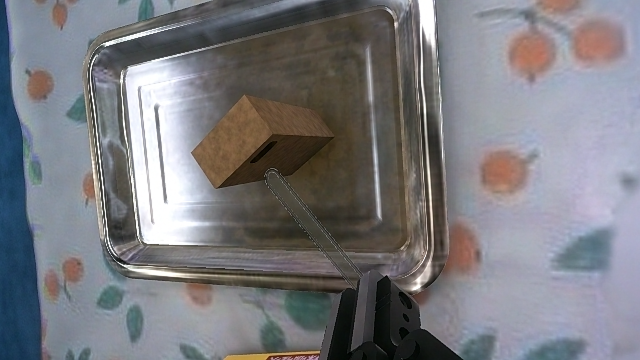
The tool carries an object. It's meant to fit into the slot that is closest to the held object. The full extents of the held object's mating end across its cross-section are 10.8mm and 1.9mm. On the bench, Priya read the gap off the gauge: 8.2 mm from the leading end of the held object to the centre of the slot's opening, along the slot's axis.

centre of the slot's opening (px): [263, 152]
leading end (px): [266, 171]
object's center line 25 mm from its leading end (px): [304, 216]
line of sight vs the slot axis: 72°
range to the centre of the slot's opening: 15.2 cm
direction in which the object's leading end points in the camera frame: [-0.65, -0.75, 0.13]
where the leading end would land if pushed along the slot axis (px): [256, 156]
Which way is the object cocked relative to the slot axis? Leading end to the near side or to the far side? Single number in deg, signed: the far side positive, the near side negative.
-1
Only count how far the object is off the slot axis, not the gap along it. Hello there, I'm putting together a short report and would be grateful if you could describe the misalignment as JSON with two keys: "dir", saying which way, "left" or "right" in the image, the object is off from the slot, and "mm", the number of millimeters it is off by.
{"dir": "left", "mm": 3.6}
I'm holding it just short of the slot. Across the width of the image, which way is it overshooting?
To the left.
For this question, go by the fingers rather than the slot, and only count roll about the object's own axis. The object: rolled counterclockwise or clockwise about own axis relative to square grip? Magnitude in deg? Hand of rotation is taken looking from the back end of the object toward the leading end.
19° counterclockwise
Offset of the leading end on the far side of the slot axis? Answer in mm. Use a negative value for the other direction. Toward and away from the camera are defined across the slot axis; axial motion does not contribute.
-1.5
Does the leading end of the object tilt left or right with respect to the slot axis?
left
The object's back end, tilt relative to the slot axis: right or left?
right
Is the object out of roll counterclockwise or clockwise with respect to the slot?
counterclockwise
